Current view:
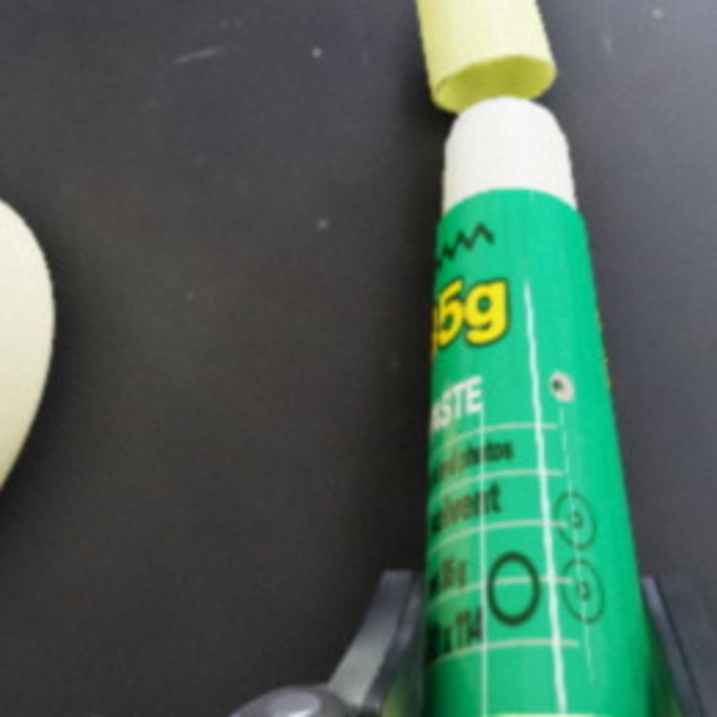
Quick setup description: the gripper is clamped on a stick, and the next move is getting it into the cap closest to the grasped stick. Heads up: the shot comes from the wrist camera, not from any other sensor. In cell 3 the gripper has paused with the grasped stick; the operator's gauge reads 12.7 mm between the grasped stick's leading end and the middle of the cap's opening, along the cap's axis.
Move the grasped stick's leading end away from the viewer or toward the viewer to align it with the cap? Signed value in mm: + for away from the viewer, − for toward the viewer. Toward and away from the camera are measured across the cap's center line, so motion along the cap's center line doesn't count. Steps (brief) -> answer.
Leading end at x=505, y=134, cap at x=494, y=86
Gap along the axis ≈ 12.7 mm
Pushed straight in, it lands at x=493, y=83
Its miss has a component of 3.7 px toward the viewer
Scale that way ≈ 1.81 px/mm
Offset = 3.7 / 1.81 = 2.0 mm
Answer: 2.0
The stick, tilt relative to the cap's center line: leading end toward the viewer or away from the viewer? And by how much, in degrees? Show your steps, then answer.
If it were straight, the stick would be seen about 69° from end-on
It's seen about 49° from end-on
Its rear end leans 69 - 49 = 20° toward the viewer, so its leading end points away from the viewer
Answer: 20° away
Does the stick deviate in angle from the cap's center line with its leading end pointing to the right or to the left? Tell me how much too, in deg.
8° right
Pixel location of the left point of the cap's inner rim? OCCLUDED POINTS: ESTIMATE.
x=438, y=99
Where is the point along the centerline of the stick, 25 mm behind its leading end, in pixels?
x=510, y=234
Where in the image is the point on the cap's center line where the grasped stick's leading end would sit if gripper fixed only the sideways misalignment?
x=506, y=137
